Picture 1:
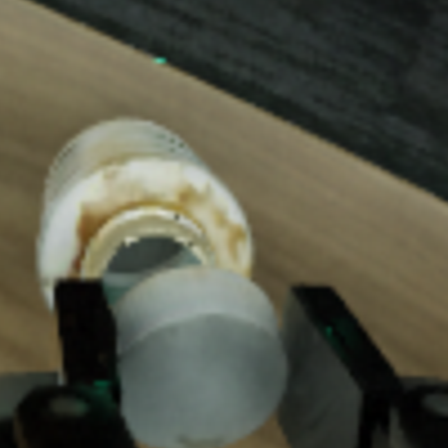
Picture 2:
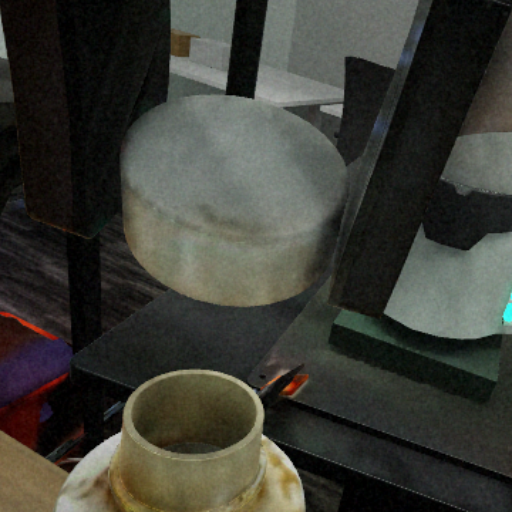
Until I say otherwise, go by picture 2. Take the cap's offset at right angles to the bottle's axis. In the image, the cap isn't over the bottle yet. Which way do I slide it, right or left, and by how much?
Left, 3 mm
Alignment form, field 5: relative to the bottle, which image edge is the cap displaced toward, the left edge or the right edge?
Right edge
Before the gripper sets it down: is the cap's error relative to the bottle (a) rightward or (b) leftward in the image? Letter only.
a
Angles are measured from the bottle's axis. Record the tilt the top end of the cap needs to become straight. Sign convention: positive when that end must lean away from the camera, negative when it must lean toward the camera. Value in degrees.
22°
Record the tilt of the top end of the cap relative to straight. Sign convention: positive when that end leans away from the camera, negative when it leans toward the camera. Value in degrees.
-22°
